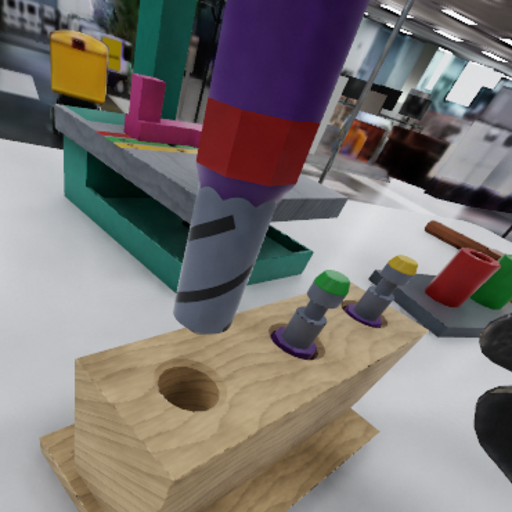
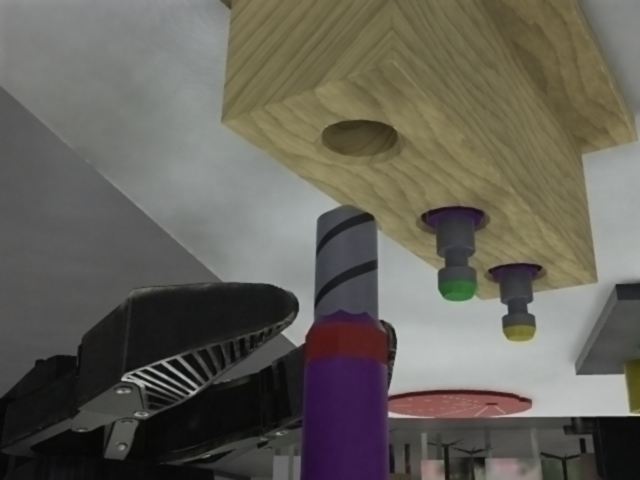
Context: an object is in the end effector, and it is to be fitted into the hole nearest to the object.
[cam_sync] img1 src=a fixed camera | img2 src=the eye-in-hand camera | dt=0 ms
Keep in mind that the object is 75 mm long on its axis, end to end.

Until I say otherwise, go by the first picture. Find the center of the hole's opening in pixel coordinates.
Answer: (190, 383)
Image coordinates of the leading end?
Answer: (198, 329)
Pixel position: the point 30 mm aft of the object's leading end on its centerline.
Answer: (256, 128)
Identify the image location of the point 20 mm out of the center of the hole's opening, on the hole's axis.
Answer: (219, 312)
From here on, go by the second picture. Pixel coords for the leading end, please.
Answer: (347, 209)
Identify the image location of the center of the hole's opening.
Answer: (359, 144)
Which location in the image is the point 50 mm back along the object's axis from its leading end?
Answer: (344, 471)
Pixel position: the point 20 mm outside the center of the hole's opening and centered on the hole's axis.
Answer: (358, 230)
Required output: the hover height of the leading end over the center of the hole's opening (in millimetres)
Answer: 17.1 mm
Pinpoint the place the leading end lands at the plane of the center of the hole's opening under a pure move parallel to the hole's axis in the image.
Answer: (348, 134)
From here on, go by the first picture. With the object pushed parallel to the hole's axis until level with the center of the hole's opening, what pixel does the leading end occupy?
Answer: (177, 388)
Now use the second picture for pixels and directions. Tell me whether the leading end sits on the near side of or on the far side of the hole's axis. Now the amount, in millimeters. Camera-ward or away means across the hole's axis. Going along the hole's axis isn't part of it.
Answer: Near side, 3.9 mm
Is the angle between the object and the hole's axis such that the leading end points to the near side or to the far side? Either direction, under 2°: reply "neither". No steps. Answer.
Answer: Far side
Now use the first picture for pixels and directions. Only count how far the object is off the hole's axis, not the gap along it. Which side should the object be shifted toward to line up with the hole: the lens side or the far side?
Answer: the far side
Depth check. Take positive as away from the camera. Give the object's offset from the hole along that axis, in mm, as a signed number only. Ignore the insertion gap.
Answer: -3.7
